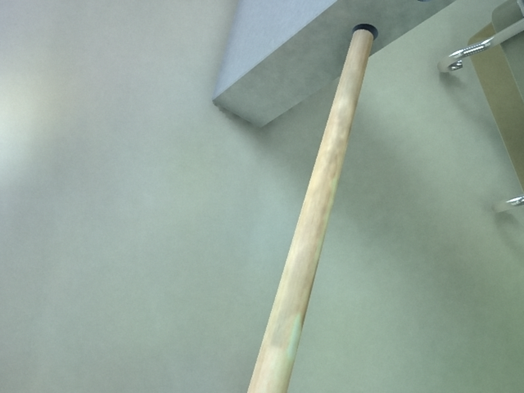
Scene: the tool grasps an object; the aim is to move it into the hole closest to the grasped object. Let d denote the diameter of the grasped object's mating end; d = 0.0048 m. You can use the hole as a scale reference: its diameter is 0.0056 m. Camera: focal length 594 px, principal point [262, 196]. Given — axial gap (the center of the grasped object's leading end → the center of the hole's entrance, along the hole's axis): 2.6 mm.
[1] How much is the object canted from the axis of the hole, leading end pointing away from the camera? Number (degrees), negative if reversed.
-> -9
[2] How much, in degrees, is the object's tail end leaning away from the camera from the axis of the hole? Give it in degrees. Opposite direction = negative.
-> 9
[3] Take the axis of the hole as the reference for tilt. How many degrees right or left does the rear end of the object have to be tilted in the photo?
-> 6° right.
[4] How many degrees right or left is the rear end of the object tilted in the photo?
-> 6° left.
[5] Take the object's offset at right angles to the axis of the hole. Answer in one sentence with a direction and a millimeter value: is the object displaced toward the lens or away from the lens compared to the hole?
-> It is displaced 2 mm toward the lens.
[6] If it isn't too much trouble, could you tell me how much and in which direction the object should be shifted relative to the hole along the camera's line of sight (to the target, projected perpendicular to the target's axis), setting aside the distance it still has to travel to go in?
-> 2 mm away from the camera
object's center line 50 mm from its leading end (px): [302, 264]
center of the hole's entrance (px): [364, 33]
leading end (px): [363, 35]
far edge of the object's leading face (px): [363, 41]
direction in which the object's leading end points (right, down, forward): [0.27, -0.92, 0.30]
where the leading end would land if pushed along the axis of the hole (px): [365, 25]
